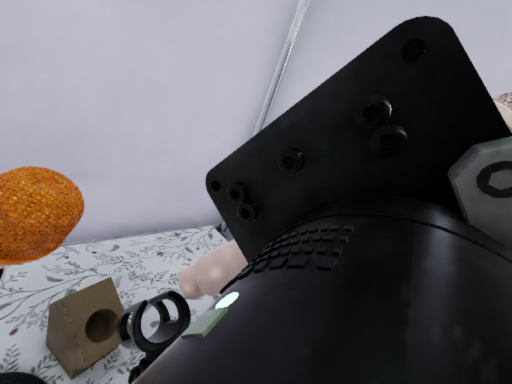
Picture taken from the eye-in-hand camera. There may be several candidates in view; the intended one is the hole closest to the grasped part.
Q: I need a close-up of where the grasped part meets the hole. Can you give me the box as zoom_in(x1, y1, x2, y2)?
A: zoom_in(20, 104, 300, 384)
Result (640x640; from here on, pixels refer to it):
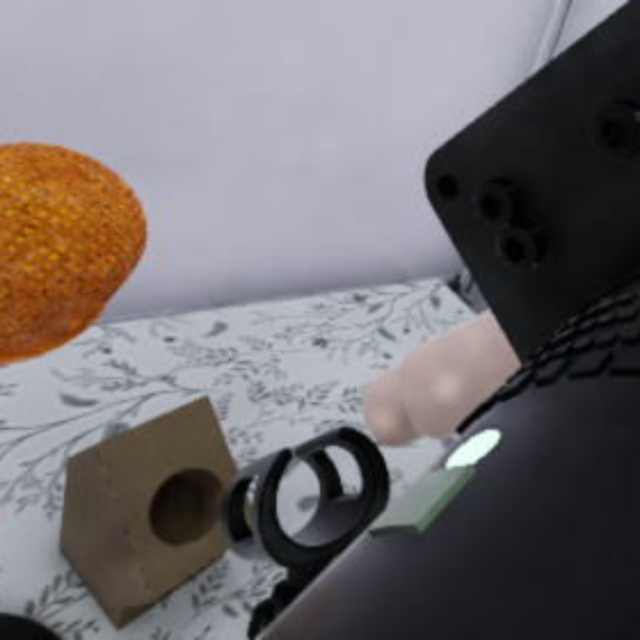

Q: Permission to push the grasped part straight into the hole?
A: Not yet. Swing the grasped part's tail end 3 deg down in the image and 6 deg closer to the camera, pivoting on its leading end. Shift the grasped part 1.08 cm down in the image and 1.63 cm farther from the camera. Then push it straight in.

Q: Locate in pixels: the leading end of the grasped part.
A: (389, 409)

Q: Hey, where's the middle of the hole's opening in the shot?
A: (188, 505)

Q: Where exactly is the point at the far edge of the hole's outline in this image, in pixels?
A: (224, 493)

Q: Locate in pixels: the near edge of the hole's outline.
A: (149, 519)

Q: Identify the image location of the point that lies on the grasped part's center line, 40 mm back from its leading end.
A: (478, 371)

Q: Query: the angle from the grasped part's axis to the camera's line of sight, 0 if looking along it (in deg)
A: 45 deg

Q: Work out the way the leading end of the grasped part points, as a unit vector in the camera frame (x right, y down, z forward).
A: [-0.81, 0.45, 0.39]

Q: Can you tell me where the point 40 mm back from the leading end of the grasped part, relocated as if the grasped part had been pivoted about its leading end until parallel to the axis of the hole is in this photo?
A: (472, 380)

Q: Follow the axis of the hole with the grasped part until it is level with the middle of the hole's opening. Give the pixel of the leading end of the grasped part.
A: (151, 495)
